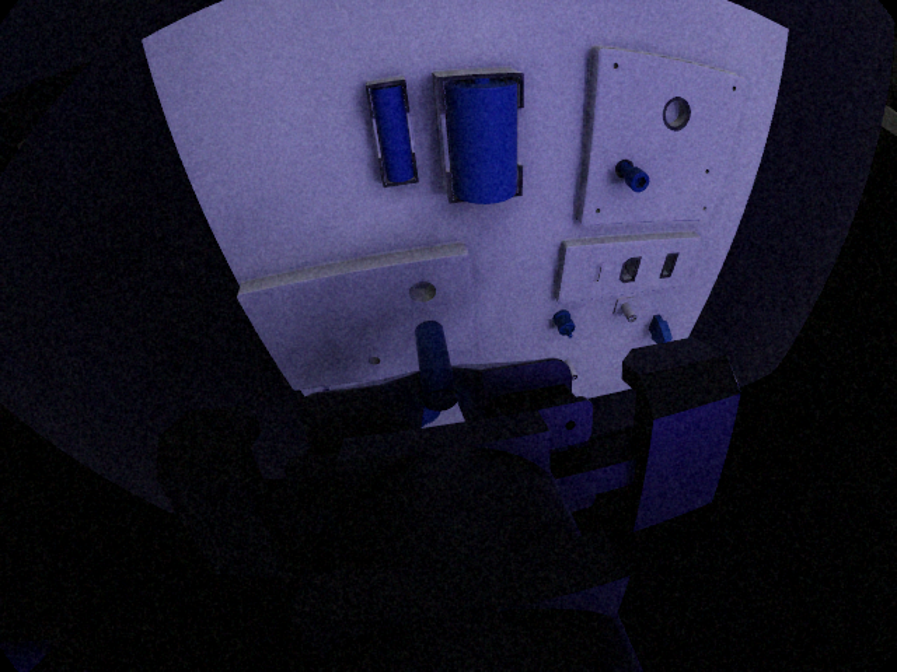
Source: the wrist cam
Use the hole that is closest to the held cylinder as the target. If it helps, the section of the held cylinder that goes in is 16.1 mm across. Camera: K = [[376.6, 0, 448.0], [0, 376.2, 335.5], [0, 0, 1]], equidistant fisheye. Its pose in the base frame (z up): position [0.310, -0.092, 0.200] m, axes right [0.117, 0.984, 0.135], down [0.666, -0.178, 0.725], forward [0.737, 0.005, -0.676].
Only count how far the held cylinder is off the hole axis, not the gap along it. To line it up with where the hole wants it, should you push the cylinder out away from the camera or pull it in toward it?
Push out
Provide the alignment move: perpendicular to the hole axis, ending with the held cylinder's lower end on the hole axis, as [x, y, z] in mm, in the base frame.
[2.2, -0.9, 0.0]
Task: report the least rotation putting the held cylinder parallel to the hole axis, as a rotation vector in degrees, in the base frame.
[1, 5, 0]
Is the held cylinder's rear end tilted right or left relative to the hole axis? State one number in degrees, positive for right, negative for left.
1
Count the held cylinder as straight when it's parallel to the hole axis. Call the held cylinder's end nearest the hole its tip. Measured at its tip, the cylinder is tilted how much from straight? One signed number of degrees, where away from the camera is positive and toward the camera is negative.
+5°
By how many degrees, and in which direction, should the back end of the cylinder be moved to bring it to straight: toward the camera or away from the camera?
5°, away from the camera
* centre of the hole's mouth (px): [422, 292]
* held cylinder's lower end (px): [429, 331]
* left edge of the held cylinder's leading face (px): [414, 333]
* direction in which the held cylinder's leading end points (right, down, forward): [-0.14, -0.66, 0.73]
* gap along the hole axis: 36.3 mm
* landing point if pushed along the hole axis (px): [423, 289]
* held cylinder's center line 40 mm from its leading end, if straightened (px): [437, 390]
